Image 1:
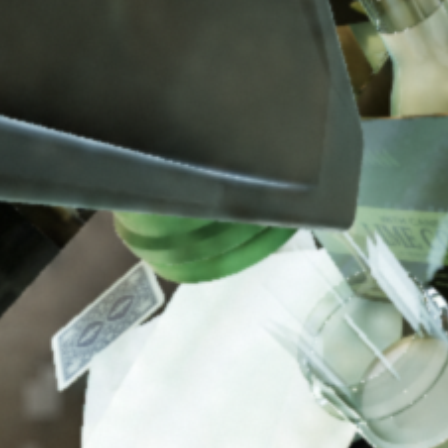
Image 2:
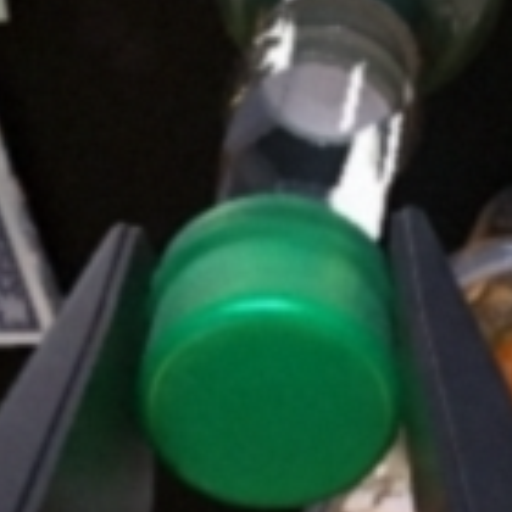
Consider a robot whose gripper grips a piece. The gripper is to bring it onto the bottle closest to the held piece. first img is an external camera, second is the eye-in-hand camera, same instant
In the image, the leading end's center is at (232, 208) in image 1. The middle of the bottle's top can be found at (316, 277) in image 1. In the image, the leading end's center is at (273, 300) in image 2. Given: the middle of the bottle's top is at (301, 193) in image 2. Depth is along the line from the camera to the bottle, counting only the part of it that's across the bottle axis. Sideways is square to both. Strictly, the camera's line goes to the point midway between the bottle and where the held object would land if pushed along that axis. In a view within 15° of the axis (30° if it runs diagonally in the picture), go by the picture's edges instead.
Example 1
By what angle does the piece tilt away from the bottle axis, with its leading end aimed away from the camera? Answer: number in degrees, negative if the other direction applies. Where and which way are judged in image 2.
+7
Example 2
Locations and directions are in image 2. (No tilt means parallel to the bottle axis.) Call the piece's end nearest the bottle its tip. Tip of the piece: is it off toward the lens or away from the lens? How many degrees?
Away from the lens, 7°
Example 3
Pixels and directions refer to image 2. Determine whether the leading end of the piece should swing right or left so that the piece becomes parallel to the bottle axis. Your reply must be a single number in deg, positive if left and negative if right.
-6
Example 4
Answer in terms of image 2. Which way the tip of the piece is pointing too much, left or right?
It points too much to the left.
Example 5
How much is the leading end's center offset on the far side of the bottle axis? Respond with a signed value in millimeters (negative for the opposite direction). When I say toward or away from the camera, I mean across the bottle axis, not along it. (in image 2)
+2.3
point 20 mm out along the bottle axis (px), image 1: (234, 183)
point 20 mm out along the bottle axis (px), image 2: (274, 296)
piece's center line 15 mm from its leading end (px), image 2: (269, 385)
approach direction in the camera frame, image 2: [0.19, -0.62, 0.76]
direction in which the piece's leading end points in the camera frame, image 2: [0.07, -0.56, 0.83]
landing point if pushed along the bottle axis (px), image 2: (297, 209)
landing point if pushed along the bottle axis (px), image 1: (306, 289)
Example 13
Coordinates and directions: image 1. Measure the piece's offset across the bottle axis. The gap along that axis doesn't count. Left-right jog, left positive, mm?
-2.3 mm
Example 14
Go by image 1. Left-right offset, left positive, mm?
2.3 mm
